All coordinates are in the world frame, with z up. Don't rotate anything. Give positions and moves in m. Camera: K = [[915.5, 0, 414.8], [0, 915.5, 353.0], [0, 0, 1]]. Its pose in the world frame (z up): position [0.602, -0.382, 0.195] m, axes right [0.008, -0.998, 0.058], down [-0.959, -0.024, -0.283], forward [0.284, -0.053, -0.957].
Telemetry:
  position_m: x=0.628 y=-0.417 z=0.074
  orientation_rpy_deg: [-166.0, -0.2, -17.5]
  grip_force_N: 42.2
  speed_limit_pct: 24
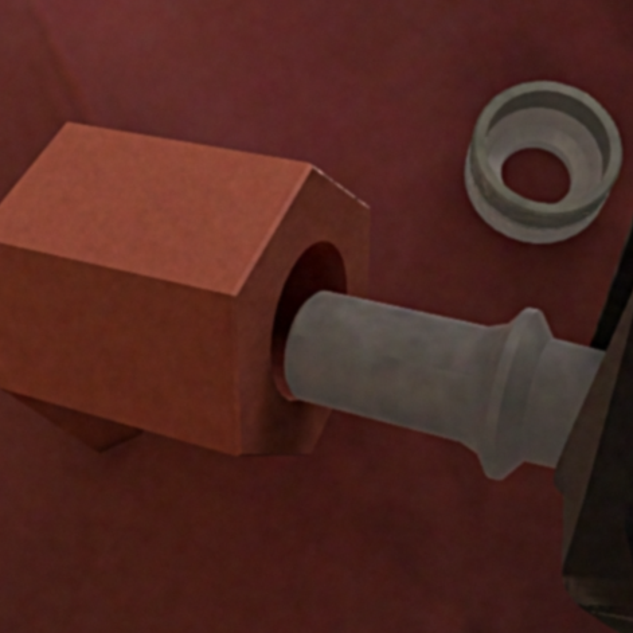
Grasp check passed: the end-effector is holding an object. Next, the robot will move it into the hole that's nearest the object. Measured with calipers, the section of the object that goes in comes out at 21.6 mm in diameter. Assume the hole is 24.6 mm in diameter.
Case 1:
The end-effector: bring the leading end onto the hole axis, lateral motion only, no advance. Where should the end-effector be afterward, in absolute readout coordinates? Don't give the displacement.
x=0.632 y=-0.419 z=0.072
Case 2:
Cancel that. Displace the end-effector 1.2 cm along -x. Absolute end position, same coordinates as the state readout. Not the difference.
x=0.616 y=-0.417 z=0.074
